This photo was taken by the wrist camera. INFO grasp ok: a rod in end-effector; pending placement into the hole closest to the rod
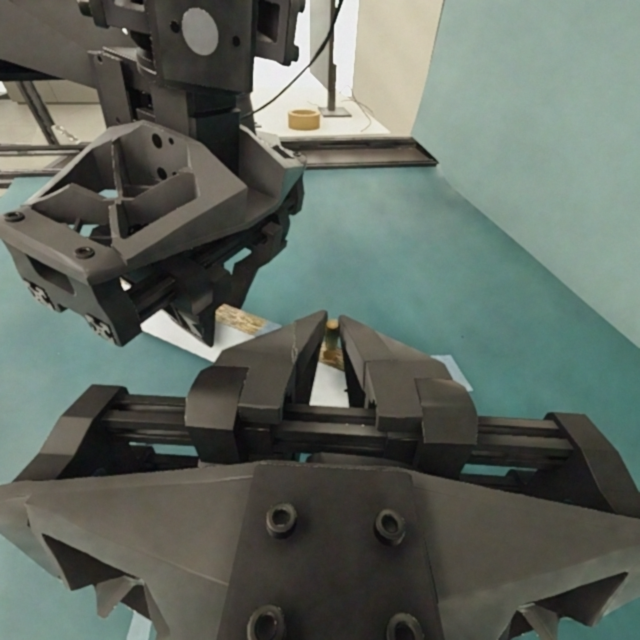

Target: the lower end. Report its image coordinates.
[330, 346]
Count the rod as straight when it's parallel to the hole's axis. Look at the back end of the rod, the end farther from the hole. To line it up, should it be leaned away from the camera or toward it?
Away
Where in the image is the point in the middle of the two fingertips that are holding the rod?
[332, 319]
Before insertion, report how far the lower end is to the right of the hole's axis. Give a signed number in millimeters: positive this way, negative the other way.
1
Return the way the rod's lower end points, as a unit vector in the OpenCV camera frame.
[-0.01, 0.57, 0.82]
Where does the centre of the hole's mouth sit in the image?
[329, 354]
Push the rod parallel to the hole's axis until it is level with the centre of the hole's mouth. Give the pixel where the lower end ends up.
[330, 350]
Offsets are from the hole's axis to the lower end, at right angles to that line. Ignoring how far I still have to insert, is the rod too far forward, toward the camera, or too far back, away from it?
It's too far back.
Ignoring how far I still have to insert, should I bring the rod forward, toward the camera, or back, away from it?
I should bring it forward.
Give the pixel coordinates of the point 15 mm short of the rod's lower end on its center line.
[332, 333]
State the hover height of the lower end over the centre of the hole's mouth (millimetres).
3
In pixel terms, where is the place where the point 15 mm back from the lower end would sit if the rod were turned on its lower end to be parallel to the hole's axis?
[332, 329]
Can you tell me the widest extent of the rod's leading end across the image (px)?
12
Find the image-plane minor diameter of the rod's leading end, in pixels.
10
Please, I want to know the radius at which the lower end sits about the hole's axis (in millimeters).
3
